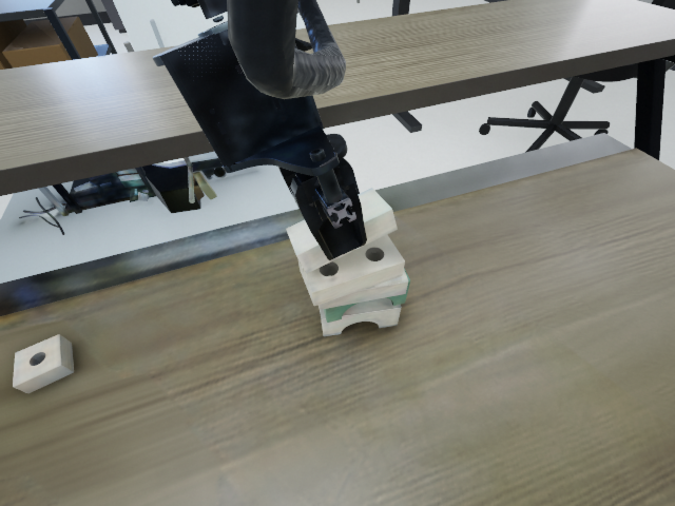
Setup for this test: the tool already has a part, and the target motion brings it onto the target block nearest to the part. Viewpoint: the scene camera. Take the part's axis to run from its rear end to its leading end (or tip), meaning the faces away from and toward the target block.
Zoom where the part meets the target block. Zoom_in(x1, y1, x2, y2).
zoom_in(240, 160, 450, 370)
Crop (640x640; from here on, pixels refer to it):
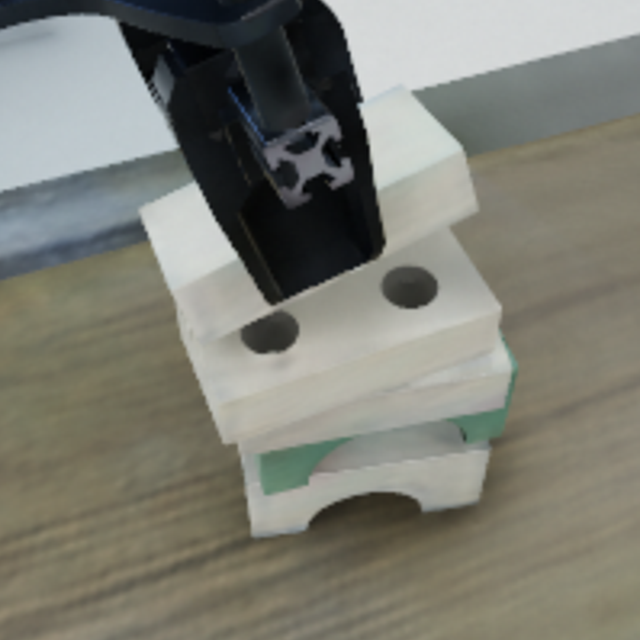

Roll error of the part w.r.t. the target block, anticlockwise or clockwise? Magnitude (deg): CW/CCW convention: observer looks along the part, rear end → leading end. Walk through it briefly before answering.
Across its leading end, its midline runs from (183, 303) to (448, 174)
Matched to the target block, that would run from (183, 304) to (448, 174)
So it's rolled about 0°
Answer: 0 degrees

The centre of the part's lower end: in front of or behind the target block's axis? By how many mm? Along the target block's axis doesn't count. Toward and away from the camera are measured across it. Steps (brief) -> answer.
Leading end at (317, 238), target block at (336, 299)
Gap along the axis ≈ 9.5 mm
Pushed straight on, it lands at (317, 270)
Its miss has a component of 29.4 px away from the viewer
Scale that way ≈ 3.75 px/mm
Offset = 29.4 / 3.75 = 7.8 mm
Answer: 7.8 mm behind

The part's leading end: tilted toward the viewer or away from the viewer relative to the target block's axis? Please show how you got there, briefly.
Leading end at (317, 238)
10 mm back along its center line: (301, 199)
If it were straight, that would be at (316, 202)
The difference has a component of 4.5 px away from the viewer
At about 3.69 px/mm, that's 4.5 / 3.69 = 1.2 mm
Its rear end leans asin(1.2 / 10) = 7° that way, so its leading end points toward the viewer
Answer: toward

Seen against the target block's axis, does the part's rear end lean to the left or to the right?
left
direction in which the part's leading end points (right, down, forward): [0.31, 0.71, 0.63]
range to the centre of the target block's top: 19.9 cm
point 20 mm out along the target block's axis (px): (336, 229)
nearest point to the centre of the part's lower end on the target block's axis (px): (336, 268)
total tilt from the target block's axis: 18 degrees
